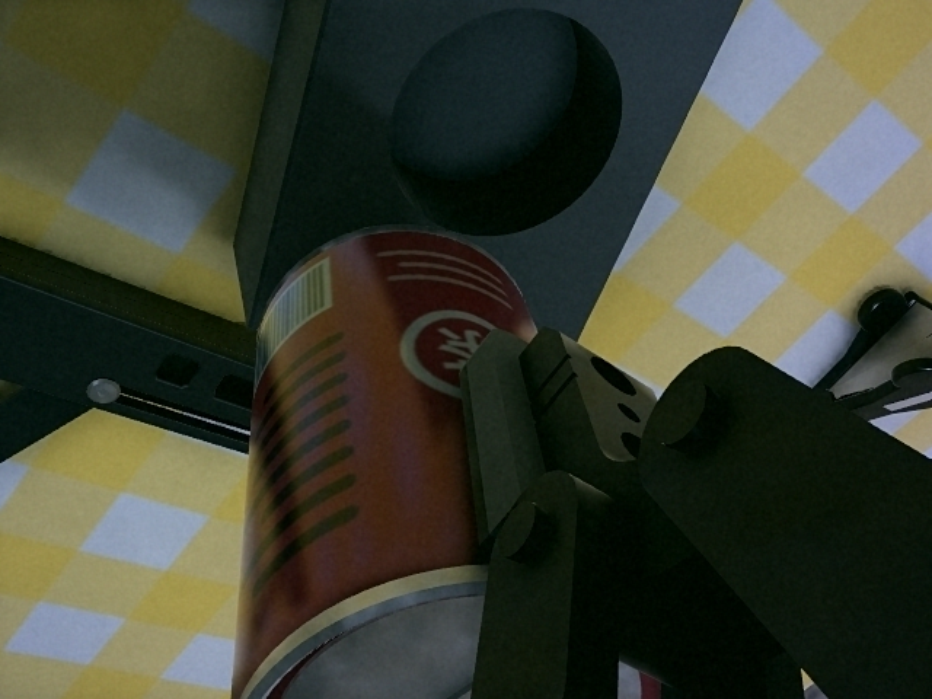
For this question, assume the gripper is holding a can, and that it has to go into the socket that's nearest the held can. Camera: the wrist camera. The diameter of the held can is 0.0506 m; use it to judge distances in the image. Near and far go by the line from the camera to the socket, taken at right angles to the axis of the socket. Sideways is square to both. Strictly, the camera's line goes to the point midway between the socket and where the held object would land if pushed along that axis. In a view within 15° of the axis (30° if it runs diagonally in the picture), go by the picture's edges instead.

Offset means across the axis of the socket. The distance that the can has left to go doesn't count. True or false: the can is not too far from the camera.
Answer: False
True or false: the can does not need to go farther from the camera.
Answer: True
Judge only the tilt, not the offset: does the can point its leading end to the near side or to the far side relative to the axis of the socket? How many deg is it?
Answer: 10° to the far side
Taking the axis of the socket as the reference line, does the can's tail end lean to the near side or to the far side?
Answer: near side
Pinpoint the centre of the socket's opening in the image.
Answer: (508, 131)
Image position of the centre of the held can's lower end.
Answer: (395, 345)
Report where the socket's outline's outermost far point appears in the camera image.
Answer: (545, 221)
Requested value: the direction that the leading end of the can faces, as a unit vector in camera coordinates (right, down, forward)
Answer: [-0.15, -0.52, 0.84]
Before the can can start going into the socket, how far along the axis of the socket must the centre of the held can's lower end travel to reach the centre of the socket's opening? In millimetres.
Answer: 37.8 mm
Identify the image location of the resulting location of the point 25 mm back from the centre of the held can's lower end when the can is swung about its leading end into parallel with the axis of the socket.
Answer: (428, 437)
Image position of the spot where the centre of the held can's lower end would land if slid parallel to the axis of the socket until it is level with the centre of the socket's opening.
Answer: (357, 238)
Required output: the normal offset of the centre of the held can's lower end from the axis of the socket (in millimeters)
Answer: 39.5
